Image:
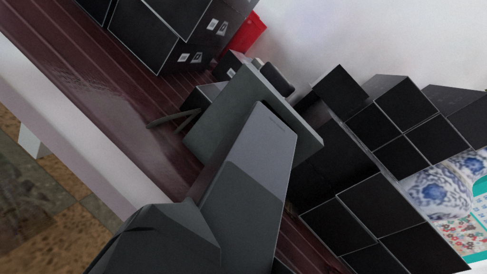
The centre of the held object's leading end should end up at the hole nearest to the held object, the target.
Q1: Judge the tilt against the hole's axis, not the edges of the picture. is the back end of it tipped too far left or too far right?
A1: left

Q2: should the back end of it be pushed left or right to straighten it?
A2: right

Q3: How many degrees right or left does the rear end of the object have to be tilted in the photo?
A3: 2° right.

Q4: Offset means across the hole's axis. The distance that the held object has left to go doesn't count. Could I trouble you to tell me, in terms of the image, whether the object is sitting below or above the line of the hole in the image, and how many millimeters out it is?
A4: Above, 6.2 mm

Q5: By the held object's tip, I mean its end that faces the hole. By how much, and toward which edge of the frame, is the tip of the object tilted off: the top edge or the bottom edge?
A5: 21° toward the top edge

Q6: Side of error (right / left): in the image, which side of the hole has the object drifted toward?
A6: Right

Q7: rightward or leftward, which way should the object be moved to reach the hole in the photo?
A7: leftward
